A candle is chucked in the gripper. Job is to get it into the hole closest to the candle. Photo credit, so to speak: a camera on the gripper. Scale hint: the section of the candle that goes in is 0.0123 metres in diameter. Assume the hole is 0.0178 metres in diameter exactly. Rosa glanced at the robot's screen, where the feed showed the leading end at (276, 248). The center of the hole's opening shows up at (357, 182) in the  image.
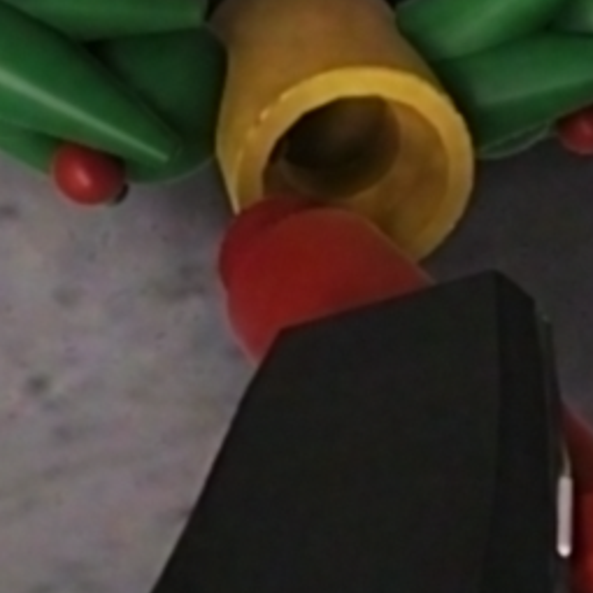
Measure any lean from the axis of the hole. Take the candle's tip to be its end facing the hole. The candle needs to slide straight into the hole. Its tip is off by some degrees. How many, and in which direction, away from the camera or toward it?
4 degrees, away from the camera.
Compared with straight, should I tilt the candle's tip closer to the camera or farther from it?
Closer to the camera.
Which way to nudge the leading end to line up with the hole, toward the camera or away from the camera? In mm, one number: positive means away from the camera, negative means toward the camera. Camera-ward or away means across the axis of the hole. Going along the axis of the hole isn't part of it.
-1.2
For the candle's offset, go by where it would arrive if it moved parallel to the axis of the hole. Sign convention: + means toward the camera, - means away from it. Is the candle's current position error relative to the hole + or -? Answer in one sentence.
The error is -.
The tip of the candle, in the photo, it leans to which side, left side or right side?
left
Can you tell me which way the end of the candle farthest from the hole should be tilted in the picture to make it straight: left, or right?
Left
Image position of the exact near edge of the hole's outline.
(326, 101)
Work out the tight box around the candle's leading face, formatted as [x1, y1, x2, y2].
[213, 188, 336, 306]
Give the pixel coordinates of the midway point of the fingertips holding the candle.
(544, 388)
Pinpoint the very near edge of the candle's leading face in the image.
(252, 196)
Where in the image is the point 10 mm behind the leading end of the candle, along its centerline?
(313, 290)
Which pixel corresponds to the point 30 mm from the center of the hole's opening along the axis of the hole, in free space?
(441, 358)
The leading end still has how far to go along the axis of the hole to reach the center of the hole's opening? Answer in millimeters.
3.9 mm
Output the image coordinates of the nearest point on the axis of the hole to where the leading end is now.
(366, 201)
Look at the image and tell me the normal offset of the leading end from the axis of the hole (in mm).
9.6 mm
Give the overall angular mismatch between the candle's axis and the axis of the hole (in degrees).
12°
